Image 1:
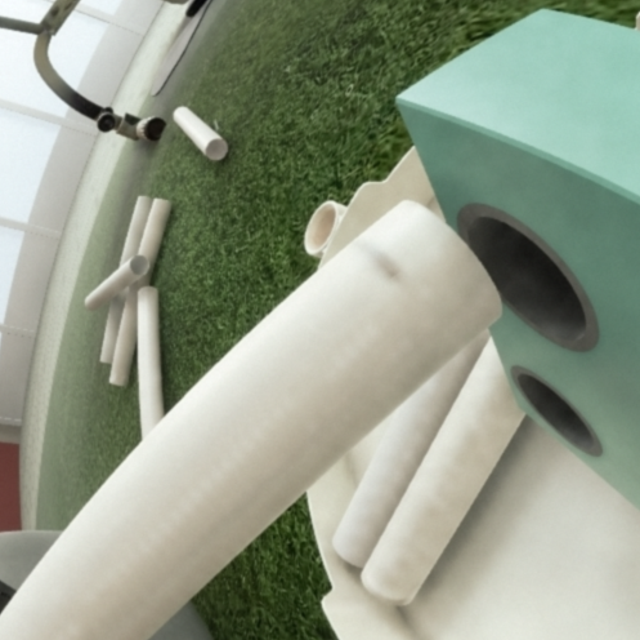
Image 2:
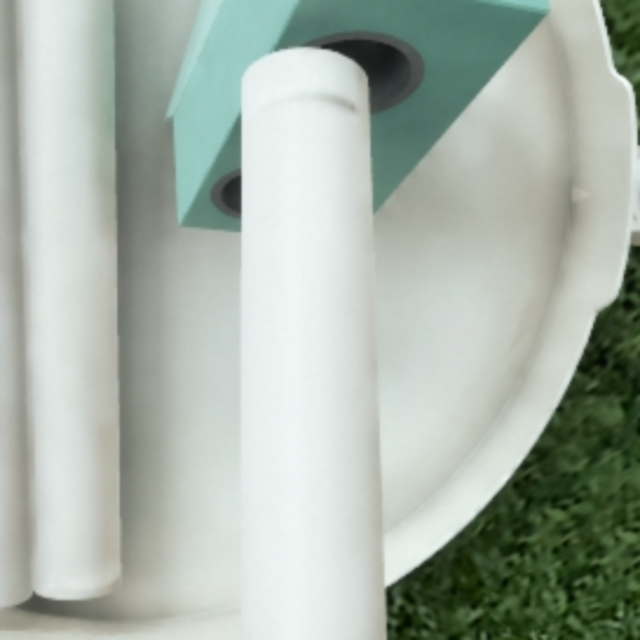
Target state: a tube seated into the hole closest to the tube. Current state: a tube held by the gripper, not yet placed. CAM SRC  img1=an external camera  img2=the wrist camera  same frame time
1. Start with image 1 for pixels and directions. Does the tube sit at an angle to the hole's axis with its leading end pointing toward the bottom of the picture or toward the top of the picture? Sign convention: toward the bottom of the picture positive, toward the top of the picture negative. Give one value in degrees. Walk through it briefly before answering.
Leading end at (450, 259)
50 mm back along its center line: (257, 431)
If it were straight, that would be at (260, 439)
The difference has a component of 8.3 px toward the top of the picture
At about 5.23 px/mm, that's 8.3 / 5.23 = 1.6 mm
Its back end leans asin(1.6 / 50) = 2° that way, so its leading end points toward the bottom of the picture
=> 2

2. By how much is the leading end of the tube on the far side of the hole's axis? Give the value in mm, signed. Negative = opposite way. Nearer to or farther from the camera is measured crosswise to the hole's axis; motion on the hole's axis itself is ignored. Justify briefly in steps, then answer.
Image 1: leading end at (450, 259), hole at (524, 280)
Image 2: leading end at (304, 84), hole at (350, 77)
Let g be the gap along the axis, d the offset away from image 1's camera, and s the offset downward in image 1
s ≈ -12.5 mm
In image 1 it looks 7.5 mm out along the axis: 0.93 g + 0.37 d + 0.03 s = 7.5
In image 2 it looks -10.6 mm across the axis (right is positive): -0.89 d + 0.46 s = -10.6
Solving: g = 6.3 mm, d = 5.4 mm
=> 5.4

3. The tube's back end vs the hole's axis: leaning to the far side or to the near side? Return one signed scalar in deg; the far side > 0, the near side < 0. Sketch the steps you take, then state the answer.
Leading end at (450, 259)
50 mm back along its center line: (257, 431)
If it were straight, that would be at (260, 439)
The difference has a component of 2.5 px to the far side
At about 1.03 px/mm, that's 2.5 / 1.03 = 2.4 mm
Its back end leans asin(2.4 / 50) = 3° that way, so its leading end points to the near side
=> 3

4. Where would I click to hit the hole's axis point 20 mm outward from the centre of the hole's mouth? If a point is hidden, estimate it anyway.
(448, 351)

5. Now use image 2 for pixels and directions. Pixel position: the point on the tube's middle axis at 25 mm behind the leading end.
(306, 181)

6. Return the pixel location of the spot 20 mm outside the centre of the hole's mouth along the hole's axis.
(356, 151)

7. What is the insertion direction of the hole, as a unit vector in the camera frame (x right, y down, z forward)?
[-0.08, -0.96, 0.27]

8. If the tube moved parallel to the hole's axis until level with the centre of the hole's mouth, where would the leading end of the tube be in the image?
(303, 61)

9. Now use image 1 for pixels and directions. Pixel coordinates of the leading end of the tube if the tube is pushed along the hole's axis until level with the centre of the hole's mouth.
(473, 239)

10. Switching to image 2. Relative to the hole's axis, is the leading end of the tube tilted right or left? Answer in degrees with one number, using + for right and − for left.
3
